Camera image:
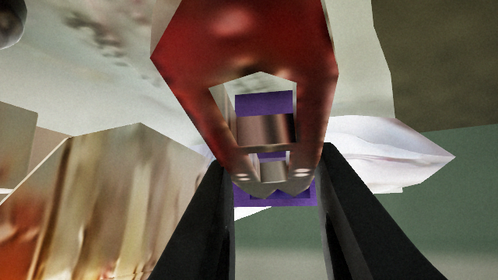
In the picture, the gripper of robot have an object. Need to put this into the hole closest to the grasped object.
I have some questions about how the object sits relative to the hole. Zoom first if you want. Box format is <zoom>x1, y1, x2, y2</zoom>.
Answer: <zoom>150, 50, 380, 280</zoom>
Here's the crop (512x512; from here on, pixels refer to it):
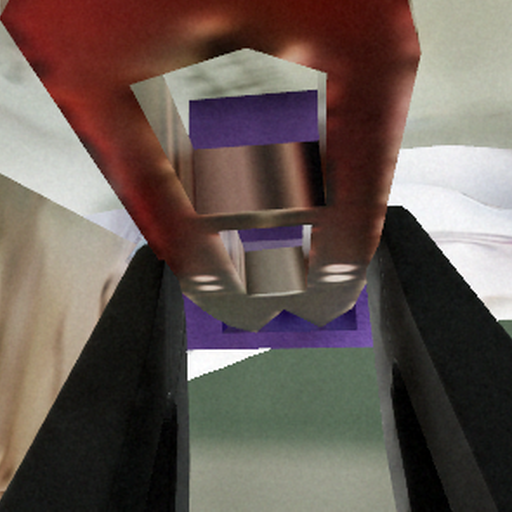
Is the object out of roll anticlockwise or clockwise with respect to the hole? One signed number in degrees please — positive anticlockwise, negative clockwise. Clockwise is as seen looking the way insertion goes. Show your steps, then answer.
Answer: Across its leading end, its midline runs from (251, 316) to (320, 311)
Matched to the hole, that would run from (251, 314) to (320, 312)
So it's rolled about 3° anticlockwise
Final answer: 3
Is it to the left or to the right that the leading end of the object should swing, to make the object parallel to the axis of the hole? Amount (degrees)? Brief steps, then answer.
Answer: Leading end at (285, 313)
50 mm back along its center line: (269, 233)
If it were straight, that would be at (241, 418)
The difference has a component of 23.4 px to the right
At about 9.59 px/mm, that's 23.4 / 9.59 = 2.4 mm
Its rear end leans asin(2.4 / 50) = 3° that way, so its leading end points to the left
Final answer: right, 3°
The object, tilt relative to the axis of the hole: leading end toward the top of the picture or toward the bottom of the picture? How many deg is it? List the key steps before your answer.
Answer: Leading end at (285, 313)
50 mm back along its center line: (269, 233)
If it were straight, that would be at (241, 418)
The difference has a component of 177.7 px toward the top of the picture
At about 9.51 px/mm, that's 177.7 / 9.51 = 18.7 mm
Its rear end leans asin(18.7 / 50) = 22° that way, so its leading end points toward the bottom of the picture
Final answer: down, 22°
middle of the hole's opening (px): (287, 310)
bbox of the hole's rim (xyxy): [219, 287, 357, 333]
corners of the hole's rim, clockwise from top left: (219, 291), (354, 287), (357, 330), (222, 333)
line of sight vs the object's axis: 10°
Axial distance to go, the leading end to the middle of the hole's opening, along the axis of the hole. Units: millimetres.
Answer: Hard to tell when looking along the axis: probably 1 to 15 mm. A side view would help.
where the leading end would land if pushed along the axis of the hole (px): (287, 309)
